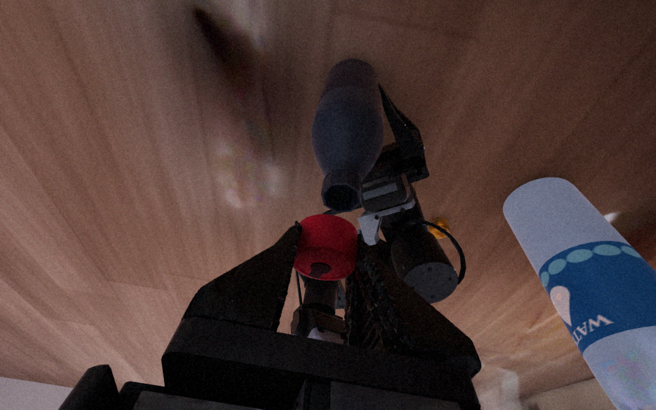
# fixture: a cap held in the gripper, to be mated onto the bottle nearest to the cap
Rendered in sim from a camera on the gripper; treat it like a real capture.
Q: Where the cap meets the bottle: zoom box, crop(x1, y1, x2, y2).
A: crop(230, 130, 420, 320)
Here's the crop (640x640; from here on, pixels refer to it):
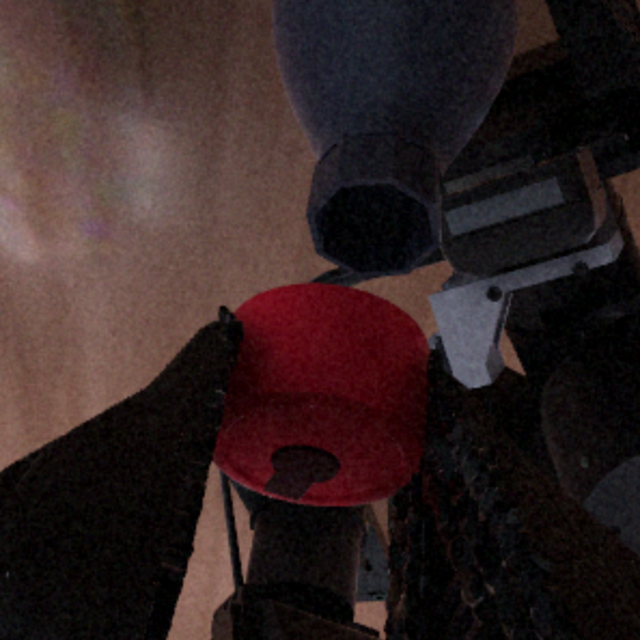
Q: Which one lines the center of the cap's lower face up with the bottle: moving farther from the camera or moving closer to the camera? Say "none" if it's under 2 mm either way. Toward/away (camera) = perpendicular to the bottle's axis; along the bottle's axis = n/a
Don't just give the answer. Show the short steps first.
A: Leading end at [326, 348], bottle at [373, 229]
Gap along the axis ≈ 40.6 mm
Pushed straight on, it lands at [348, 185]
Its miss has a component of 41.3 px closer to the camera
Scale that way ≈ 4.07 px/mm
Offset = 41.3 / 4.07 = 10.1 mm
Answer: farther
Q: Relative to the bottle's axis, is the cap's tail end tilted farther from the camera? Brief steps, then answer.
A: If it were straight, the cap would be seen about 48° from end-on
It's seen about 54° from end-on
Its tail end leans 54 - 48 = 6° farther from the camera, so its leading end points closer to the camera
Answer: yes
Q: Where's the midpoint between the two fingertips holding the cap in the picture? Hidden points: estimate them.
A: [322, 371]
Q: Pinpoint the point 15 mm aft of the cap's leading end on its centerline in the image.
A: [315, 432]
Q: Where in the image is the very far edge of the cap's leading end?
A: [321, 404]
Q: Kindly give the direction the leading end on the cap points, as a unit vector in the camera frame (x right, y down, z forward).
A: [0.10, -0.74, 0.66]
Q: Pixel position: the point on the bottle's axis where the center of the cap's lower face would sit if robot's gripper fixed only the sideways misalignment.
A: [358, 394]
